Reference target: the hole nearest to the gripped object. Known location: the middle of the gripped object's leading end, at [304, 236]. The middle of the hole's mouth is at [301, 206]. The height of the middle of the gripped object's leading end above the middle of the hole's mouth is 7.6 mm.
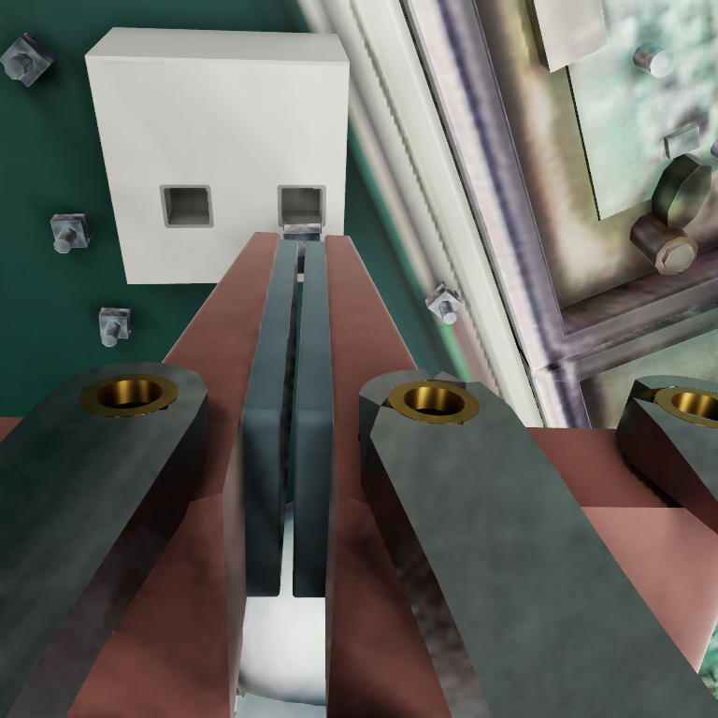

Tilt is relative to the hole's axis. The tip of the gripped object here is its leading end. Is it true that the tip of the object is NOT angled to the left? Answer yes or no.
yes
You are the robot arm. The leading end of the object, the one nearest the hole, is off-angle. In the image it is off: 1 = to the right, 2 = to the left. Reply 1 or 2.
1
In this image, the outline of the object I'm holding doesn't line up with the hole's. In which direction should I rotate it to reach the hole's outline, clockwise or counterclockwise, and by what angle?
Clockwise, 3.9°.
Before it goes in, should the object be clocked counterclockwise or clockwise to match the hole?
clockwise
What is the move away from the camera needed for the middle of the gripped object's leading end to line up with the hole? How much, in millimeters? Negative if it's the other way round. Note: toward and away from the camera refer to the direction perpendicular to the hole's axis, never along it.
-2
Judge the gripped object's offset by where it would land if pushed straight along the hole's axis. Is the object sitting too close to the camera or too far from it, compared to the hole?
Too far
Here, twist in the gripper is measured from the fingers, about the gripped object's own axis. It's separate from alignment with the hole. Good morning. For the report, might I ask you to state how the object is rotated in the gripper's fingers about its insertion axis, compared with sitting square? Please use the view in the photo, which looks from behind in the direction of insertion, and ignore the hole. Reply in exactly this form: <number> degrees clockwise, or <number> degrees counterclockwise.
5.1 degrees counterclockwise
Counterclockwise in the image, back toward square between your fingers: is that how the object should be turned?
No
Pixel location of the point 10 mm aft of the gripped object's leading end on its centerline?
[301, 263]
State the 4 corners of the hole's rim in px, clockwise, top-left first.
[280, 188], [322, 188], [322, 224], [281, 224]
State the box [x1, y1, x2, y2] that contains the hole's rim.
[280, 188, 322, 224]
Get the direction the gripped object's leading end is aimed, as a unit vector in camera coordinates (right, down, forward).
[-0.02, -0.59, 0.81]
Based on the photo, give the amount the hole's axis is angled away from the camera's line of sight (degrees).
23.3 degrees
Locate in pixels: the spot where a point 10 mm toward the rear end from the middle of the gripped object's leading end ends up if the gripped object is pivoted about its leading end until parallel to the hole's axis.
[307, 263]
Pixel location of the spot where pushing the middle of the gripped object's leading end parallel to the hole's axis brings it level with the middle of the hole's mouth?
[302, 218]
